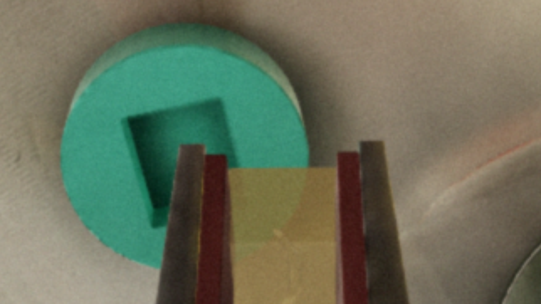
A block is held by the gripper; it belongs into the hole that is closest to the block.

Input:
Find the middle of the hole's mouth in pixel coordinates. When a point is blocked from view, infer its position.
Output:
[185, 164]

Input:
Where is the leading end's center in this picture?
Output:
[283, 208]

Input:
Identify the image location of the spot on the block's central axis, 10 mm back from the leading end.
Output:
[283, 261]

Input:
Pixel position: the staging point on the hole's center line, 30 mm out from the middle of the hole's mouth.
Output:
[183, 240]

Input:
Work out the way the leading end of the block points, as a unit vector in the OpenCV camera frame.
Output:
[0.00, -0.76, 0.65]

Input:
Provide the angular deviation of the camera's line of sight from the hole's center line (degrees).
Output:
24

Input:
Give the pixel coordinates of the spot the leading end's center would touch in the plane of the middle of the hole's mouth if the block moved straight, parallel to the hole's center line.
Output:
[270, 134]

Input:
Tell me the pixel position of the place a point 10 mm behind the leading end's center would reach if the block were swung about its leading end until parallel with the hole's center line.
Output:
[288, 238]

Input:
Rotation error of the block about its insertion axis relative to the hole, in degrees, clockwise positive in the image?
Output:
+11

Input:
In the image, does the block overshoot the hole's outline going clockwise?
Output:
Yes.

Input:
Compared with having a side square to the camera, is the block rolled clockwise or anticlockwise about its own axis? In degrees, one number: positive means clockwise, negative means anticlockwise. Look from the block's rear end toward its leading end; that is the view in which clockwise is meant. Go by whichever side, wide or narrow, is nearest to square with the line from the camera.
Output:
0

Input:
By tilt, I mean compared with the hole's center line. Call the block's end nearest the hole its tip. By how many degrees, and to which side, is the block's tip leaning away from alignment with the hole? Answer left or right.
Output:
4 degrees, right

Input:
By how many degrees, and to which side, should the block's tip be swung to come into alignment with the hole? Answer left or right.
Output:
4 degrees, left

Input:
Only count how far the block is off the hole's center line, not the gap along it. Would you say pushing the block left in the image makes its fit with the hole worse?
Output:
No

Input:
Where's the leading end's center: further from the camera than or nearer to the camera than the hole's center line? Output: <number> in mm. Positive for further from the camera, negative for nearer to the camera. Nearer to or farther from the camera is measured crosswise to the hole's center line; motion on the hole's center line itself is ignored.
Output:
-5

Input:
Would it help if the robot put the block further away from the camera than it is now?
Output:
Yes

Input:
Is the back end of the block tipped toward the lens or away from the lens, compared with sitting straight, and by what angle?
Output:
Away from the lens, 26°

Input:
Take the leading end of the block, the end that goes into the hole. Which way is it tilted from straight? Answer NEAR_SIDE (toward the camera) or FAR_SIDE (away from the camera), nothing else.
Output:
NEAR_SIDE
